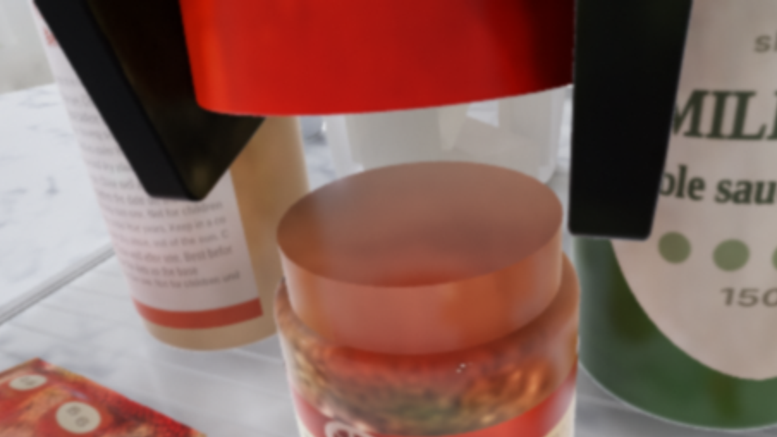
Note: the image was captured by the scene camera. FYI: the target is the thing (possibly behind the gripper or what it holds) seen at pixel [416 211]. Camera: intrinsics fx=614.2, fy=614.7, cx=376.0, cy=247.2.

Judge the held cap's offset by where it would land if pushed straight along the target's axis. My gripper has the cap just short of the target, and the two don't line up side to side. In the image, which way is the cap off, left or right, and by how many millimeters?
Left, 1 mm
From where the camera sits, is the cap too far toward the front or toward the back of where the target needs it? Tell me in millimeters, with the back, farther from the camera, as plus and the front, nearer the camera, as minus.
-8 mm
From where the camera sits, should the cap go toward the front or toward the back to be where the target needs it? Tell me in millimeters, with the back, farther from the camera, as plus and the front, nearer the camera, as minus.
+8 mm
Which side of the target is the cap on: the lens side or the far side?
the lens side
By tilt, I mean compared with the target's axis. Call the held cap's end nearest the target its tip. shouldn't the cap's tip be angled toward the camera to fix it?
no
